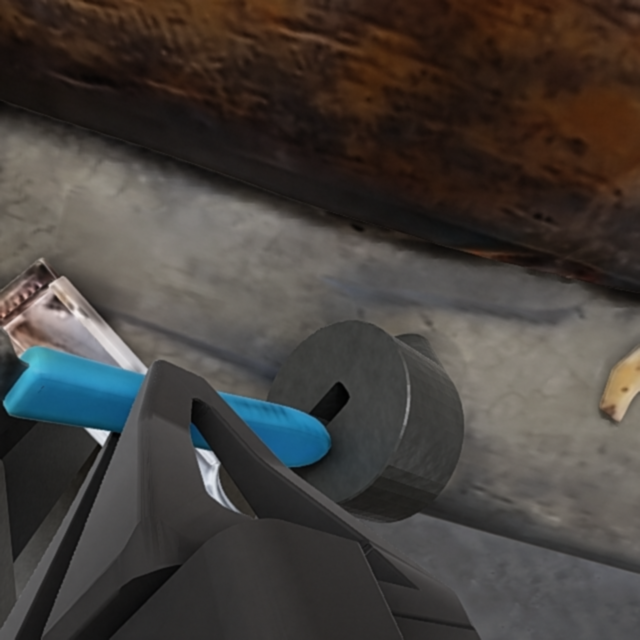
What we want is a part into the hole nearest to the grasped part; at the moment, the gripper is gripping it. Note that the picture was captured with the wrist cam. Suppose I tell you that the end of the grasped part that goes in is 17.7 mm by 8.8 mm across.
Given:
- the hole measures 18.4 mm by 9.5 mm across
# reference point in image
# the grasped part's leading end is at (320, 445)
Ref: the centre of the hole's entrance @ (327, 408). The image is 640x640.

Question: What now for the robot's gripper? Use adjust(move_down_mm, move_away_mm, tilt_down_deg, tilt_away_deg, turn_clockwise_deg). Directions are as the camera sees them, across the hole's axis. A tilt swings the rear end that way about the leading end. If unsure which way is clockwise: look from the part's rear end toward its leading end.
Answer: adjust(-12.2, 4.2, -4, 7, -4)
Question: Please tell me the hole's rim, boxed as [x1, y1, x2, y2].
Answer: [307, 381, 349, 435]
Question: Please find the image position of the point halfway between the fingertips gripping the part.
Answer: (161, 399)
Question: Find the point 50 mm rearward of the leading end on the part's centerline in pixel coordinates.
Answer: (207, 421)
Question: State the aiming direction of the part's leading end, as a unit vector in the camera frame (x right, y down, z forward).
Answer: [0.58, 0.29, 0.76]
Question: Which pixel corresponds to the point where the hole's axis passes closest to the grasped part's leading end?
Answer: (325, 407)
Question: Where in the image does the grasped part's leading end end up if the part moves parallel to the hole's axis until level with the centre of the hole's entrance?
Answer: (323, 446)
